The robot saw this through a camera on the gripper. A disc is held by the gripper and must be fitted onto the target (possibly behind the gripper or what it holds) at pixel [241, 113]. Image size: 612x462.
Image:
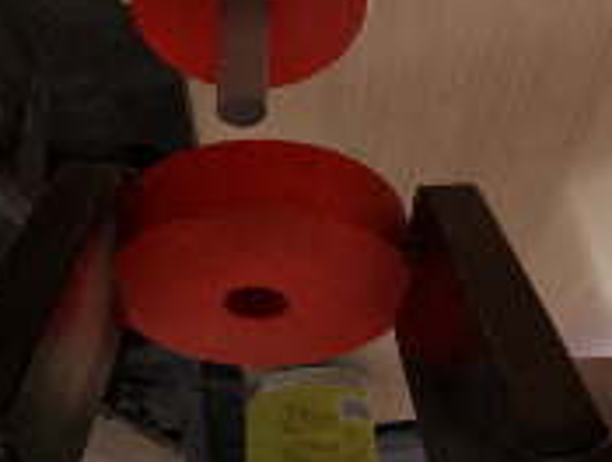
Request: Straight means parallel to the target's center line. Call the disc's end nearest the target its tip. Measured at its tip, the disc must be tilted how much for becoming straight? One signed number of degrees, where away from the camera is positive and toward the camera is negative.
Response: -5°
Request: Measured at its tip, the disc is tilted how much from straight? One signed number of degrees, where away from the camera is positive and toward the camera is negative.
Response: +5°
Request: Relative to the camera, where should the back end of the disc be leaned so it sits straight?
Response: Away from the camera
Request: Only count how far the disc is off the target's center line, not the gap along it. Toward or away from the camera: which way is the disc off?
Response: Away from the camera
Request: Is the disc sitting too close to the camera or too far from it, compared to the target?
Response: Too far
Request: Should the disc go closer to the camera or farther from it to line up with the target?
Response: Closer
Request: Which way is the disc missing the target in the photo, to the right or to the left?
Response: It's missing it to the right.
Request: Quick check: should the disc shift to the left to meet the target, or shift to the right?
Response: It should shift to the left.
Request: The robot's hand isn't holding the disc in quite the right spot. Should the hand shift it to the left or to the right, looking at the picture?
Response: It should shift it to the left.
